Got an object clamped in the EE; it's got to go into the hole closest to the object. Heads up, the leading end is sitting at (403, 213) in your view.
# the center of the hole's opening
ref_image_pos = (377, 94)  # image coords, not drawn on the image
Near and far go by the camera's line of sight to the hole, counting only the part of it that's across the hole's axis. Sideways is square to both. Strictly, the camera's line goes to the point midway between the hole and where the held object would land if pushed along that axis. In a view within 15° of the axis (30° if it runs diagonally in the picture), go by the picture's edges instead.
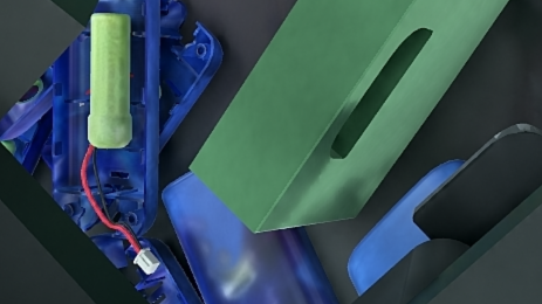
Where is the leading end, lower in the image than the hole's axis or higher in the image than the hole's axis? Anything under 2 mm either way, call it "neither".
Lower
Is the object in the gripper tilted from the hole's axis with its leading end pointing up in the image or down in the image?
Up
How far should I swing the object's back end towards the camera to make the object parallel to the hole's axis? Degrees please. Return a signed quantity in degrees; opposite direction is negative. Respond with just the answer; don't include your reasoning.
-23
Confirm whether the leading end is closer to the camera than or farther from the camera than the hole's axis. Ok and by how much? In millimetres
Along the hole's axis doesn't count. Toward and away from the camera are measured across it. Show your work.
Leading end at (403, 213), hole at (377, 94)
Gap along the axis ≈ 27.9 mm
Pushed straight in, it lands at (325, 145)
Its miss has a component of 6.7 px closer to the camera
Scale that way ≈ 1.4 px/mm
Offset = 6.7 / 1.4 = 4.8 mm
Answer: Closer, 4.8 mm
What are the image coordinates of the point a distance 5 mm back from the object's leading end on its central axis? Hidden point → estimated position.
(412, 228)
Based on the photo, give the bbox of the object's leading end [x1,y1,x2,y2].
[345, 155, 471, 272]
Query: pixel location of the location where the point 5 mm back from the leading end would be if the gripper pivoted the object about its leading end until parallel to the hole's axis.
(418, 226)
